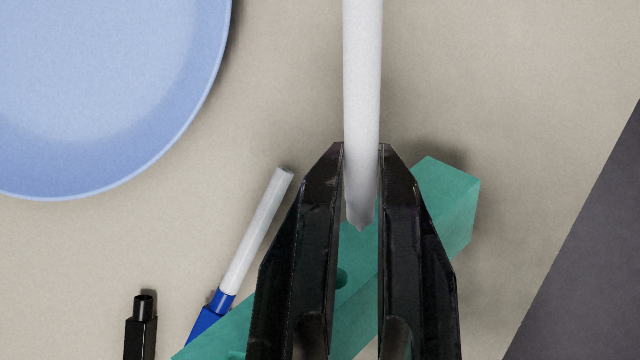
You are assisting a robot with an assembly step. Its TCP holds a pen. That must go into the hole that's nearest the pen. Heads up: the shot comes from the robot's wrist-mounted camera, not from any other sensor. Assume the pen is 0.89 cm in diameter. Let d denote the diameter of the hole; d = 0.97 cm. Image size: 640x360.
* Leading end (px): x=360, y=230
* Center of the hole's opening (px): x=332, y=278
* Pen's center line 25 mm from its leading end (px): x=361, y=165
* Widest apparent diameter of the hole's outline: 31 px
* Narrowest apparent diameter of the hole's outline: 23 px
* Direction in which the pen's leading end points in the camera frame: [0.04, 0.74, 0.67]
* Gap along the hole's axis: 2.06 cm
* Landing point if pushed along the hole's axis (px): x=360, y=278

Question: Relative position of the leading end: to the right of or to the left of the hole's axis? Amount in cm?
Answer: 0.85 cm right

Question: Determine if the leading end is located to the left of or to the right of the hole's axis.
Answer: Right

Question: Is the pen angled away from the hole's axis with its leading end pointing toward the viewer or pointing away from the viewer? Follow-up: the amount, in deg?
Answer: 4° away

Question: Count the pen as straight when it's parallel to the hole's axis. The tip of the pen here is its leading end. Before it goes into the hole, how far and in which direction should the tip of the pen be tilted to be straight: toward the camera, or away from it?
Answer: 4° toward the camera
